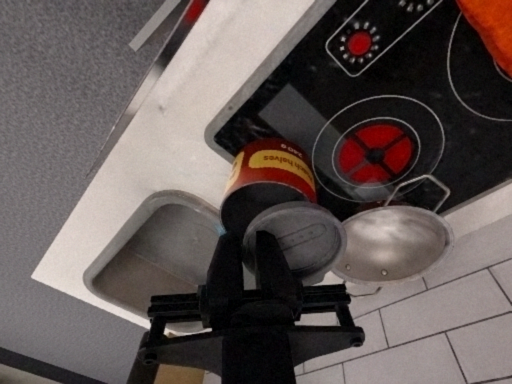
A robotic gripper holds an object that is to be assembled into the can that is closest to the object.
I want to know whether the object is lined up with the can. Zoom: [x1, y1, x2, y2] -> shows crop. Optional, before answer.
[180, 120, 410, 350]
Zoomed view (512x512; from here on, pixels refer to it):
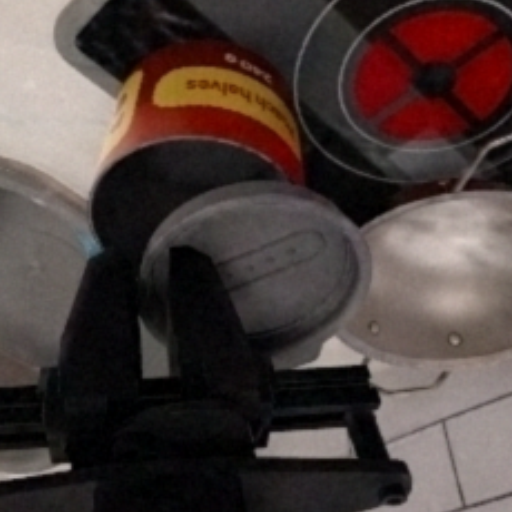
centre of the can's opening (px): (196, 223)
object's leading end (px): (248, 265)
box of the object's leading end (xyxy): [141, 178, 353, 336]
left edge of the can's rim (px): (91, 218)
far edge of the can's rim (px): (195, 292)
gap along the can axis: 9.3 mm
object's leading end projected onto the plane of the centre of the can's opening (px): (248, 241)
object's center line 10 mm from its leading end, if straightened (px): (248, 292)

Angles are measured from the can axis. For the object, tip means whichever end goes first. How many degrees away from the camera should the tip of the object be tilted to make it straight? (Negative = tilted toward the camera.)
-5°

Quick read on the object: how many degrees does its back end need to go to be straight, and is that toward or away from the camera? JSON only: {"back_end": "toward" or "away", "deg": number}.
{"back_end": "away", "deg": 5}

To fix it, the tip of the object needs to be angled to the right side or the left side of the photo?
It needs to be angled to the right side.

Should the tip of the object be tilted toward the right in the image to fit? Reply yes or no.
yes

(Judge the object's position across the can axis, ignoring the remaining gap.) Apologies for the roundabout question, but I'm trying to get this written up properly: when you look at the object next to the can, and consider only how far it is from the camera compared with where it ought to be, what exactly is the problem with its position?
It's too far from the camera
